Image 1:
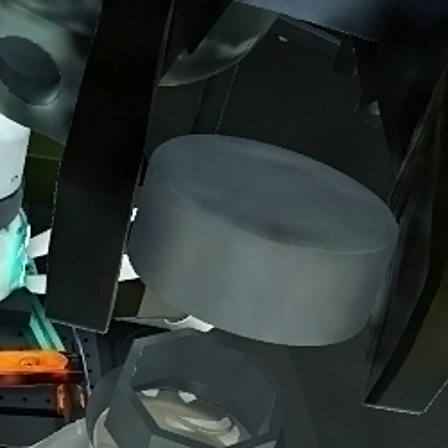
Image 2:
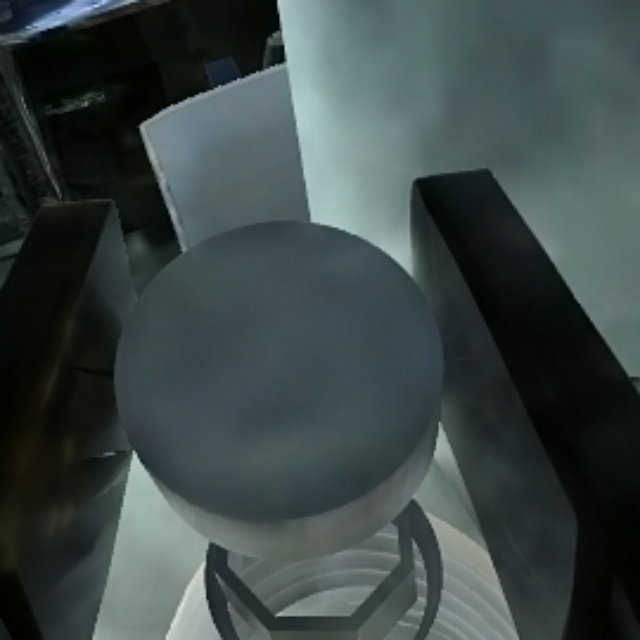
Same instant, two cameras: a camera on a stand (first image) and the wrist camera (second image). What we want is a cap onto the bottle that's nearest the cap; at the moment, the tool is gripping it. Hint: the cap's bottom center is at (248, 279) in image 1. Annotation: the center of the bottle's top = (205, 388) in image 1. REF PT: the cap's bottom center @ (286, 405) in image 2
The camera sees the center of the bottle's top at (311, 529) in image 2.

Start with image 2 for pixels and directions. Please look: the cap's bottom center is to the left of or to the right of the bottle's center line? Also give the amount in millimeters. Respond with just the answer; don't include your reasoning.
0.5 mm right
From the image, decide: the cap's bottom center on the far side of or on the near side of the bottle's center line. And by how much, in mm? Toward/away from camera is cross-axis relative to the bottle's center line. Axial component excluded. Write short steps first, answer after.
Image 2: bottom at (286, 405), bottle at (311, 529)
Image 1: bottom at (248, 279), bottle at (205, 388)
Let g be the gap along the axis, d the offset away from image 2's camera, and s the offset to the right in image 2
s ≈ 0.5 mm
In image 2 it looks 11.0 mm out along the axis: 0.47 g + 0.88 d = 11.0
In image 1 it looks 13.1 mm out along the axis: 0.73 g - 0.65 d - 0.19 s = 13.1
Solving: g = 19.8 mm, d = 1.9 mm
So: 1.9 mm to the far side
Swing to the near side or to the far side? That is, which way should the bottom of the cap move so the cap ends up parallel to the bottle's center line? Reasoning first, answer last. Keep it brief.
If it were straight, the cap would be seen about 36° from end-on
It's seen about 24° from end-on
Its tail end leans 36 - 24 = 12° to the near side, so its bottom points to the far side
So: near side
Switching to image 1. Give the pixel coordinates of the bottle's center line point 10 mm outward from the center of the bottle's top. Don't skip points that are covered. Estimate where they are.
(227, 331)
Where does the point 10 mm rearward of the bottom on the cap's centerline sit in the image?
(275, 198)
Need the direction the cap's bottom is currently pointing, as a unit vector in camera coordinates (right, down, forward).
[-0.29, 0.81, 0.51]
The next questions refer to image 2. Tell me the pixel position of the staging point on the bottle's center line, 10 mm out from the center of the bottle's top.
(299, 479)
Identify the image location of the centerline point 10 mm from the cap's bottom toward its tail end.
(275, 356)
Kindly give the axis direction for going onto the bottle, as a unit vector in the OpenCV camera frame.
[0.18, 0.75, 0.64]
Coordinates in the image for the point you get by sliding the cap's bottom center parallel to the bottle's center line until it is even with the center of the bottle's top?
(311, 511)
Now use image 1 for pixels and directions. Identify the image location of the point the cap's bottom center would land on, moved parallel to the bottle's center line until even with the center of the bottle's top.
(201, 399)
